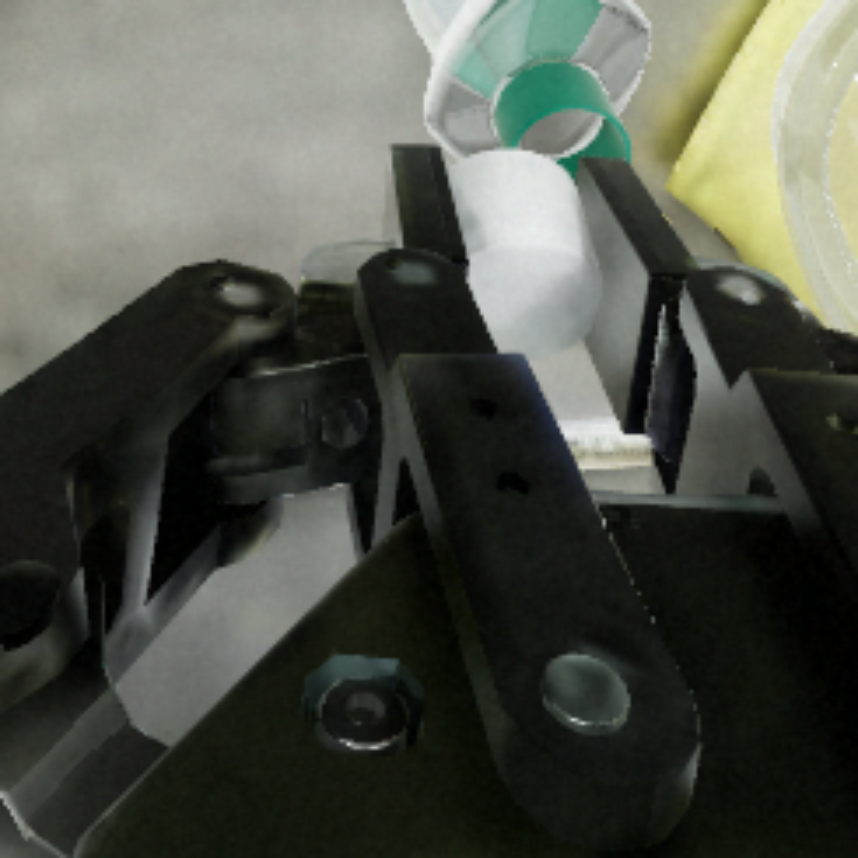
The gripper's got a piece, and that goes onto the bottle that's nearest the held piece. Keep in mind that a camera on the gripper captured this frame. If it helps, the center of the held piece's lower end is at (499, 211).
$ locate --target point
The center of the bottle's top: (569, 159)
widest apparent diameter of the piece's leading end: 160 px
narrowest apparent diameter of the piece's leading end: 119 px
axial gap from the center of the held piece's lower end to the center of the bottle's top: 22.2 mm
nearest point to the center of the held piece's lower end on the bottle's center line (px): (600, 235)
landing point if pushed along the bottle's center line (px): (479, 137)
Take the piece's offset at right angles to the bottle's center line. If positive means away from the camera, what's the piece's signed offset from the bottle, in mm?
-9.1 mm
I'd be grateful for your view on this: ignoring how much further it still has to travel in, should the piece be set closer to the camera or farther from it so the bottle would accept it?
farther
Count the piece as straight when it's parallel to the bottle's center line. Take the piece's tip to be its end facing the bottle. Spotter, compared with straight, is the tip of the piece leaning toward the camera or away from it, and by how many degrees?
Toward the camera, 9°
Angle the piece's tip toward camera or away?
away
